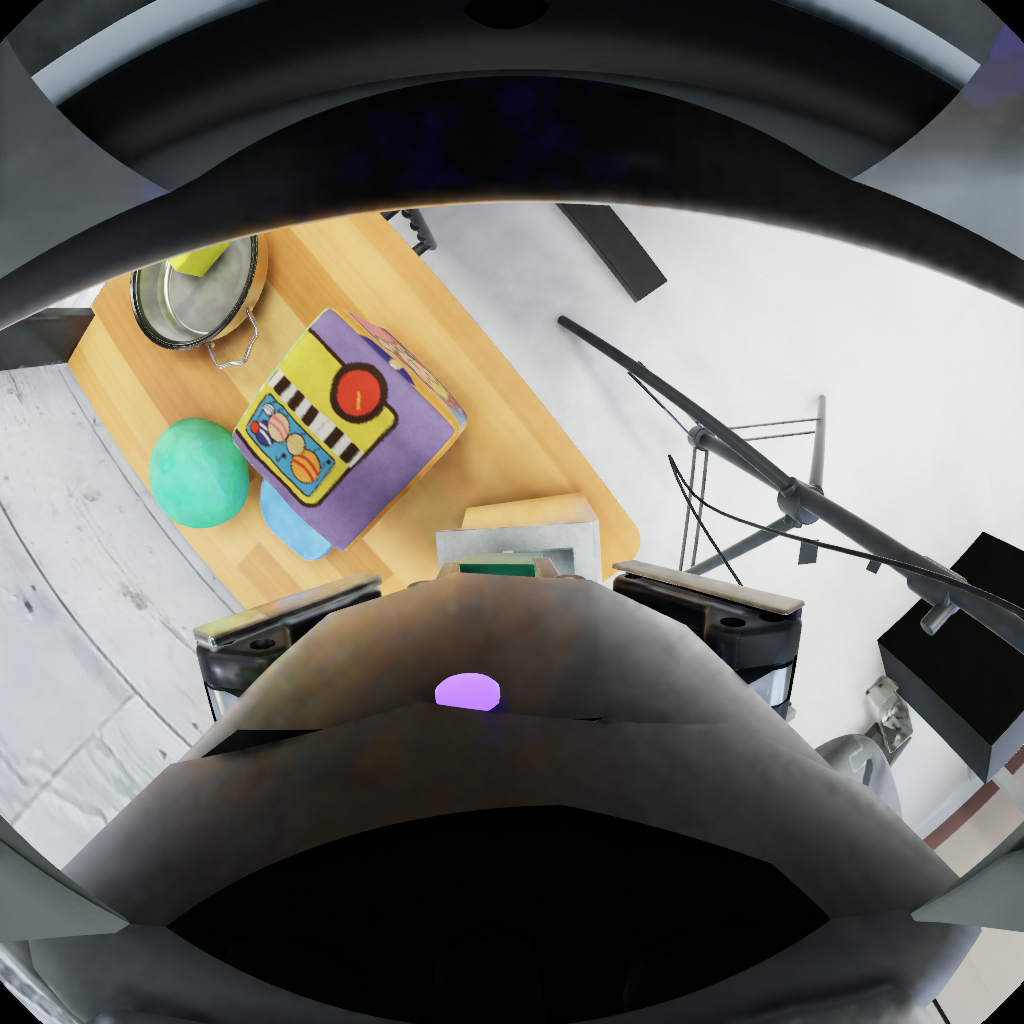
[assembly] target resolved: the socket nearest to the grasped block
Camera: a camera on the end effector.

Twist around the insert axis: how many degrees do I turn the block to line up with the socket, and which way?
3°, counterclockwise
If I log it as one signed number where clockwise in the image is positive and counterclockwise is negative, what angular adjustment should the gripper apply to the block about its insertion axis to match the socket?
-3°
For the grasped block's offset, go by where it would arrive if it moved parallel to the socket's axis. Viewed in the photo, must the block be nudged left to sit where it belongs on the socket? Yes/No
No
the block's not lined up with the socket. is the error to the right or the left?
to the left
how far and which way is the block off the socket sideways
12 mm left
